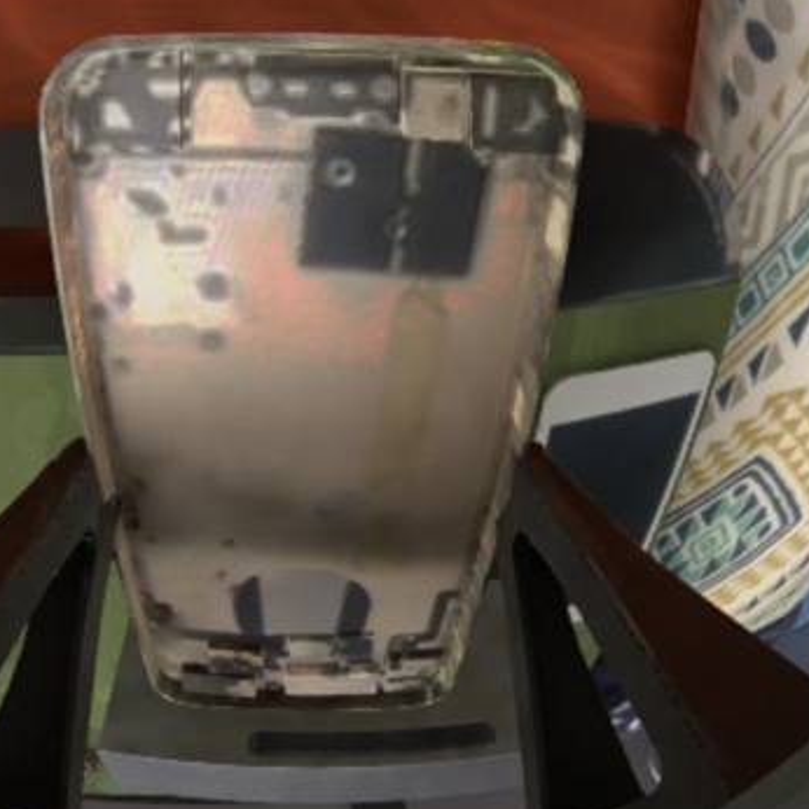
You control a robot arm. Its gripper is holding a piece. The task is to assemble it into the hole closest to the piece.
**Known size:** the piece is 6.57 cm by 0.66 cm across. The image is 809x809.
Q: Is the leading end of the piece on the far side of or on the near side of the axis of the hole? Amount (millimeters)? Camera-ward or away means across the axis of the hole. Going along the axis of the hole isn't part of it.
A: 6 mm to the near side
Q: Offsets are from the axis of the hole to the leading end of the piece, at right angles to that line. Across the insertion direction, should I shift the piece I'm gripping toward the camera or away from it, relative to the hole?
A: I should shift it away from the camera.
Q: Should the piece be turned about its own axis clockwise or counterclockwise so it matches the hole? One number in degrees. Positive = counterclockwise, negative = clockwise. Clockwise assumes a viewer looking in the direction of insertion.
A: 0
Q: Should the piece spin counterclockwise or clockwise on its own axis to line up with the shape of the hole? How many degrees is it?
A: 0°
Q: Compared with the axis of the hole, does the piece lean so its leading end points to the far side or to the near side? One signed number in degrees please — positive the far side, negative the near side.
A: 1
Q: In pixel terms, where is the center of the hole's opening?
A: [373, 742]
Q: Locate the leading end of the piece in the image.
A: [301, 701]
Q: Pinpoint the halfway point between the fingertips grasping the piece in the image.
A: [304, 472]
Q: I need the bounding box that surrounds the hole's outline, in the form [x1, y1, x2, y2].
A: [246, 720, 497, 753]
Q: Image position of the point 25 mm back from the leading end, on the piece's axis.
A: [302, 647]
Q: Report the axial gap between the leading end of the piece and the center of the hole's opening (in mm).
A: 33
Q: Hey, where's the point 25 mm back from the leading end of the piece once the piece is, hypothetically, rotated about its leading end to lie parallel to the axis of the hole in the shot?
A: [301, 645]
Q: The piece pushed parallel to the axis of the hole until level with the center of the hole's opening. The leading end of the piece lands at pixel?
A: [301, 754]
